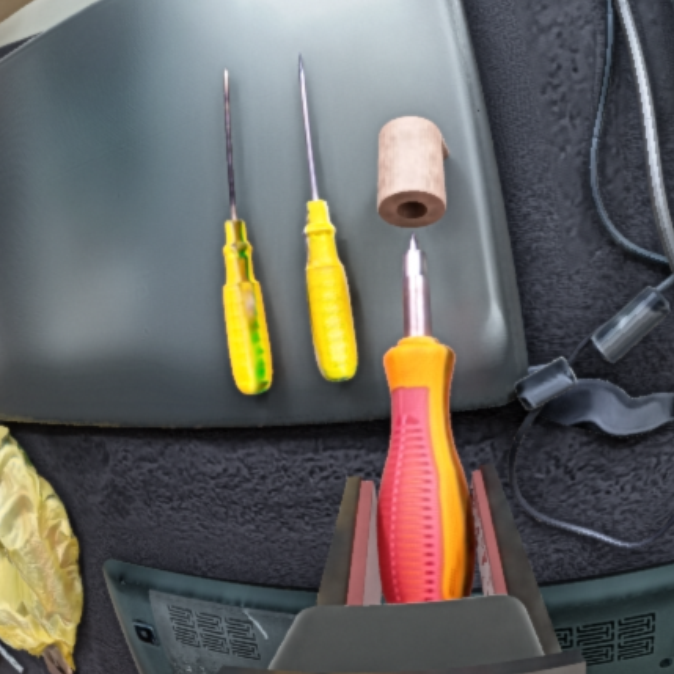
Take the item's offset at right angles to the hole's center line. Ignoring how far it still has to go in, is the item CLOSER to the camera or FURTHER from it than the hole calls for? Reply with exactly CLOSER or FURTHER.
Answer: FURTHER
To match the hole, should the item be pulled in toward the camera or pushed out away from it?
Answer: Pulled in
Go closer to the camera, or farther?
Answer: Closer.
